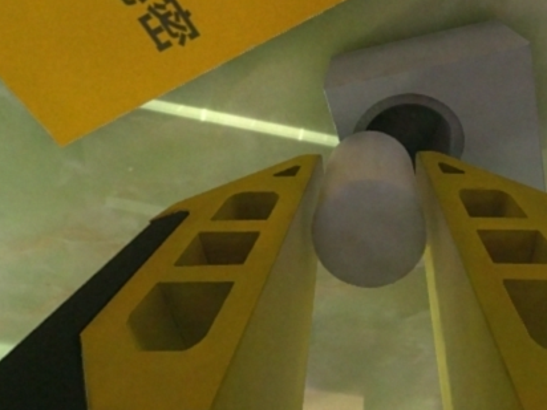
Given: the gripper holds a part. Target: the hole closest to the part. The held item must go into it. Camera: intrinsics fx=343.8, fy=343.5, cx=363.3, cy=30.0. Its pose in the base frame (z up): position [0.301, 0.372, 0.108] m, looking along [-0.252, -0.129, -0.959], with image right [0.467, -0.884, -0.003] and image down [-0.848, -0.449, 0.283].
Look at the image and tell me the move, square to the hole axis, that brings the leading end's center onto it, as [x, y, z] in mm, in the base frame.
[11.3, -6.2, 0.0]

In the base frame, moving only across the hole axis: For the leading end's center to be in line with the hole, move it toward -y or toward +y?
-y

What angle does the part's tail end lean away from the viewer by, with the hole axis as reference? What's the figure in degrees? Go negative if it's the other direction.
-13

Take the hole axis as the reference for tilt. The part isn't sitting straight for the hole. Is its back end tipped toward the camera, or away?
Toward

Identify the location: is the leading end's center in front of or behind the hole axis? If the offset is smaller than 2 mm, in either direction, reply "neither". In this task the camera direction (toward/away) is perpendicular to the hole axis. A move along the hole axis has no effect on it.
Behind

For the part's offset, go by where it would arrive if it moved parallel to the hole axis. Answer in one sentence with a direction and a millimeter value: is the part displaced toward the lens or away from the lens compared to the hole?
It is displaced 6 mm away from the lens.

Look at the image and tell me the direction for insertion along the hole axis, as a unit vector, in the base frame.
[0.00, 0.00, -1.00]

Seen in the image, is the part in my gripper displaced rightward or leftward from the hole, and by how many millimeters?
Leftward, 11 mm

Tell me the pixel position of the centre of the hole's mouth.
x=408, y=144

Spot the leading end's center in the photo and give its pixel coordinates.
x=369, y=173

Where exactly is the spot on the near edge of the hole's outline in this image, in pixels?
x=404, y=103

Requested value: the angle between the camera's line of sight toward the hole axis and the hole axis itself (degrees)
35

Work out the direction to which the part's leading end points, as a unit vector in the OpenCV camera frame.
[0.02, -0.07, 1.00]

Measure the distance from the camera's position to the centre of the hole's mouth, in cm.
10.2 cm

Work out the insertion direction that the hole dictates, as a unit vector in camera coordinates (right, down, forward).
[0.00, -0.28, 0.96]

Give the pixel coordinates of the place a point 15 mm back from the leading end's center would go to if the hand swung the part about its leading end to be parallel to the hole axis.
x=370, y=216

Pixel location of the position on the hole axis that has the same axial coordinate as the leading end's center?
x=409, y=151

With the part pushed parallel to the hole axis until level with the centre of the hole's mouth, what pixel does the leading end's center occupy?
x=369, y=165
